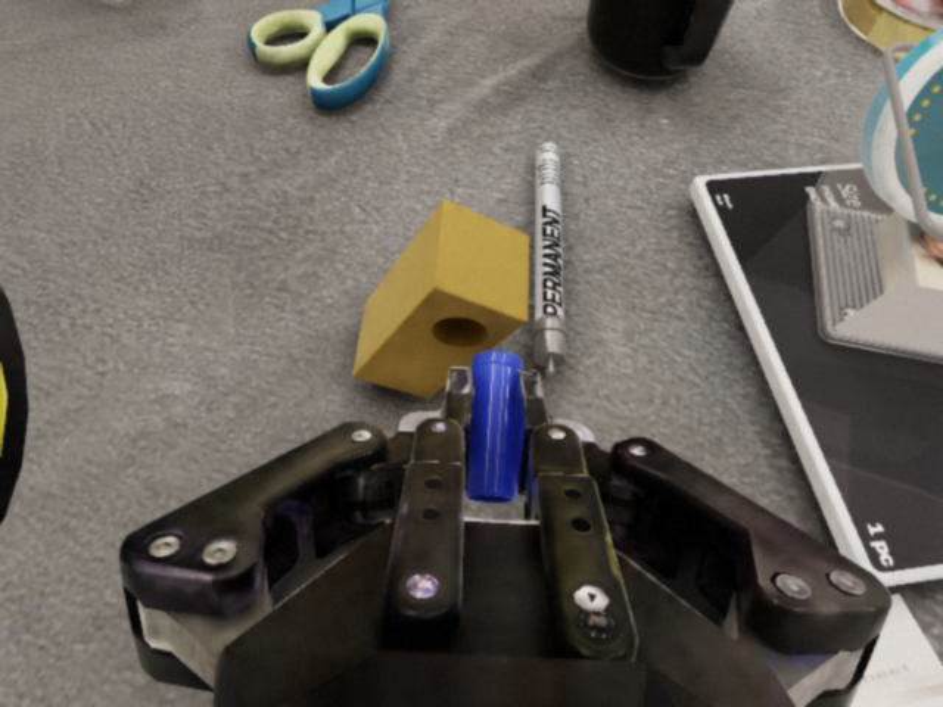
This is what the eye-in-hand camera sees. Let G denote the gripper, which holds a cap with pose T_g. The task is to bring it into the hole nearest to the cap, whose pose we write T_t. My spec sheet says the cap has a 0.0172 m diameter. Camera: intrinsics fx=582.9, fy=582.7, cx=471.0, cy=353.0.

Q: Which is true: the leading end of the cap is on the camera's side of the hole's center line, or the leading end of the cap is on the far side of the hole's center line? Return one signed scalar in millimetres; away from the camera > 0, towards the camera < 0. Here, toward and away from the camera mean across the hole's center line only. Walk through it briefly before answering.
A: Leading end at (497, 359), hole at (460, 332)
Gap along the axis ≈ 9.6 mm
Pushed straight in, it lands at (498, 334)
Its miss has a component of 0.5 px towards the camera
Scale that way ≈ 1.52 px/mm
Offset = 0.5 / 1.52 = 0.3 mm
=> -0.3
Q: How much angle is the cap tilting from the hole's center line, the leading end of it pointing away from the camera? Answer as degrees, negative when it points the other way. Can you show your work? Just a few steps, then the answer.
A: Leading end at (497, 359)
30 mm back along its center line: (492, 448)
If it were straight, that would be at (493, 445)
The difference has a component of 3.9 px away from the camera
At about 1.13 px/mm, that's 3.9 / 1.13 = 3.5 mm
Its rear end leans asin(3.5 / 30) = 7° that way, so its leading end points towards the camera
=> -7
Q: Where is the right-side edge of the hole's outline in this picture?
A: (488, 334)
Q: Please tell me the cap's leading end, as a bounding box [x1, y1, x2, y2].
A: [471, 349, 523, 369]
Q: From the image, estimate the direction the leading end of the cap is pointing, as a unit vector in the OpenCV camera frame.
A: [0.06, -0.92, 0.38]
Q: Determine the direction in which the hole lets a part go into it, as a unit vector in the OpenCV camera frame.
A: [0.06, -0.87, 0.49]
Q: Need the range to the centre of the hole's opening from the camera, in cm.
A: 19.8 cm
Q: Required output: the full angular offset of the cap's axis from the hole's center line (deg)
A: 7
